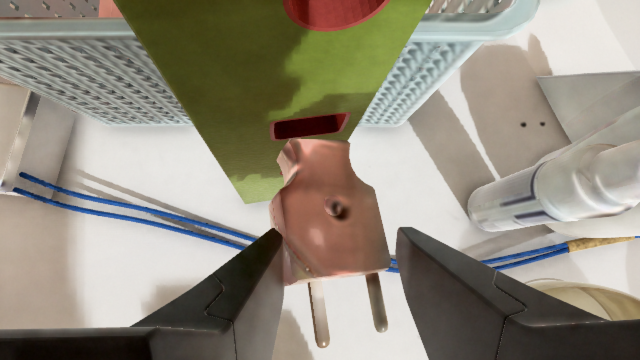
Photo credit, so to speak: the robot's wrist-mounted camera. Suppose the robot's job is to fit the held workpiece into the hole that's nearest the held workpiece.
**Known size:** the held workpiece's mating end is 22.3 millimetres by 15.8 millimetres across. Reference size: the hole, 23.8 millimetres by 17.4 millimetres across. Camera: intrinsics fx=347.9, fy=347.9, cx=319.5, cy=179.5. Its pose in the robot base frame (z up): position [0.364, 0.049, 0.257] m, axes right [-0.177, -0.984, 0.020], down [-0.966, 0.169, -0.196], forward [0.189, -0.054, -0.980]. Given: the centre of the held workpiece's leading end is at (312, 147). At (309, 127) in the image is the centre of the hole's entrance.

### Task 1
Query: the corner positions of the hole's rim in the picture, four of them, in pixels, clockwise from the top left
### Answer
(273, 122), (347, 113), (338, 131), (274, 140)
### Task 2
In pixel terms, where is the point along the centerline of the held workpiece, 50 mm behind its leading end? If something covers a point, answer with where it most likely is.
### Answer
(340, 305)
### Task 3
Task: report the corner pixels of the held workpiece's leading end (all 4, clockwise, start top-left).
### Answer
(286, 135), (351, 137), (333, 158), (274, 157)
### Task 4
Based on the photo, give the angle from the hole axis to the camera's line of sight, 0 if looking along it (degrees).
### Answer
70°
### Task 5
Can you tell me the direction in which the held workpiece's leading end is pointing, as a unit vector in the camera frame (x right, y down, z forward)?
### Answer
[-0.17, -0.92, 0.36]
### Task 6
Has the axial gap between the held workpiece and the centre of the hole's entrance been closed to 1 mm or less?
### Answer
No
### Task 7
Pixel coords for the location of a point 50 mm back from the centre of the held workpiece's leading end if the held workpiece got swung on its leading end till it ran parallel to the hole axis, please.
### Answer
(340, 303)
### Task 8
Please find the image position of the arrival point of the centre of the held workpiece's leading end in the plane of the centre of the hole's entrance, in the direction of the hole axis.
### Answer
(308, 127)
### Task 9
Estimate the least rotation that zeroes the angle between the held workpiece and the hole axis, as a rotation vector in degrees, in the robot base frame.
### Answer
[0, -10, 1]
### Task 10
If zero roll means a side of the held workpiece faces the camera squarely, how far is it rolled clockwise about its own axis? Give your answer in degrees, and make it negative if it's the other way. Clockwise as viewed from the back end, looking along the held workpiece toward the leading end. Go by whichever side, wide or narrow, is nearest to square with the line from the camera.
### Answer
24
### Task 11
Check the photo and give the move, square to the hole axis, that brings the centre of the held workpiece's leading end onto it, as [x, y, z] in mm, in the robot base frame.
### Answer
[0.0, -0.2, -0.4]
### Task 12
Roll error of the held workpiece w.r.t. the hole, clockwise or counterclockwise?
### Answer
Clockwise
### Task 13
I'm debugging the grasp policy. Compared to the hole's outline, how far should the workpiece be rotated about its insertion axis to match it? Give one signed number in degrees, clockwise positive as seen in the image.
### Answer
-16°
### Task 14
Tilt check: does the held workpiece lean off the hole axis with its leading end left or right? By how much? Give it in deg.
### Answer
0°
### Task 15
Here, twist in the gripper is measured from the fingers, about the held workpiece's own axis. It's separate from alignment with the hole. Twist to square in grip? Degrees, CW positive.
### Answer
-19°
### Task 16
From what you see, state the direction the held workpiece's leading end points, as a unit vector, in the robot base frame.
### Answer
[0.98, -0.01, -0.17]
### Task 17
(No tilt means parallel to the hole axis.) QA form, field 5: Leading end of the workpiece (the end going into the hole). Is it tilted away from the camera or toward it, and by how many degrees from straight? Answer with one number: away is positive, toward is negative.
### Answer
10°
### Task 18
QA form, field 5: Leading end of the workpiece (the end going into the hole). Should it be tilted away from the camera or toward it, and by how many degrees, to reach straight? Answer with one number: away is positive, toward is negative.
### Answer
-10°
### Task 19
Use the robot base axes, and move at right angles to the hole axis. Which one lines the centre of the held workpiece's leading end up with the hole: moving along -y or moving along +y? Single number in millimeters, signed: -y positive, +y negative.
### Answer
0.2
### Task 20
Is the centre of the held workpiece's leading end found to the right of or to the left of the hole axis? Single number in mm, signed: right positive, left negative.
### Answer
-0.2
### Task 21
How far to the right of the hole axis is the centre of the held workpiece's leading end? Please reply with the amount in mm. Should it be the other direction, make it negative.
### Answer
-0.2
